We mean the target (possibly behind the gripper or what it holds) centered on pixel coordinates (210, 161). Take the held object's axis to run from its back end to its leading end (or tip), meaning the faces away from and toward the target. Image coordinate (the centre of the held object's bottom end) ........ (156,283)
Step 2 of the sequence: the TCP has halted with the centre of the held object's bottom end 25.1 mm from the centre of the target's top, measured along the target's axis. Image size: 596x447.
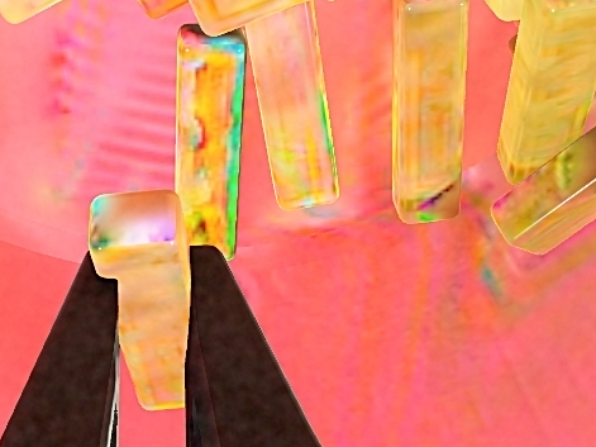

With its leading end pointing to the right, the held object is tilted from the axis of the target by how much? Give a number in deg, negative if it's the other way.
+1

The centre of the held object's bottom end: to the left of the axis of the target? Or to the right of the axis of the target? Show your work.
Leading end at (156,283), target at (210,161)
Gap along the axis ≈ 25.1 mm
Pushed straight on, it lands at (153,163)
Its miss has a component of 56.3 px to the left
Scale that way ≈ 7.17 px/mm
Offset = 56.3 / 7.17 = 7.9 mm
Final answer: Left

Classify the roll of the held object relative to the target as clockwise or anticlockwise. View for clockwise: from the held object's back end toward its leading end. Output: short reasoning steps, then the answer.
Across its leading end, its midline runs from (117,286) to (196,279)
Matched to the target, that would run from (116,284) to (196,282)
So it's rolled about 8° anticlockwise
Final answer: Anticlockwise

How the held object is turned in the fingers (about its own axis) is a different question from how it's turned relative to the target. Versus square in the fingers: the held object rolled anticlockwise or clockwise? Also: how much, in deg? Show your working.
Across its leading end, its midline runs from (117,286) to (196,279)
Square in the fingers, that would run from (116,283) to (196,282)
So it's rolled about 9° anticlockwise
Final answer: 9° anticlockwise

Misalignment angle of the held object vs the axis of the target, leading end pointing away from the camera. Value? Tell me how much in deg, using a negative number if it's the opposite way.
-18

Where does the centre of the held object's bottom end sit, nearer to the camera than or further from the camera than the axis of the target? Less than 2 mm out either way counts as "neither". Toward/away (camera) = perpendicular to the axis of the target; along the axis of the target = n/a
neither

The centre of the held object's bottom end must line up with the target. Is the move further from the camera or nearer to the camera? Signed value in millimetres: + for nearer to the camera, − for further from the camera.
-0.5
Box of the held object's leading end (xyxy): [87, 180, 210, 362]
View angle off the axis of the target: 33°
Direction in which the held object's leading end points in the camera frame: [-0.06, -0.72, 0.69]
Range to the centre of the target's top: 12.7 cm
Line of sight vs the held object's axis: 58°
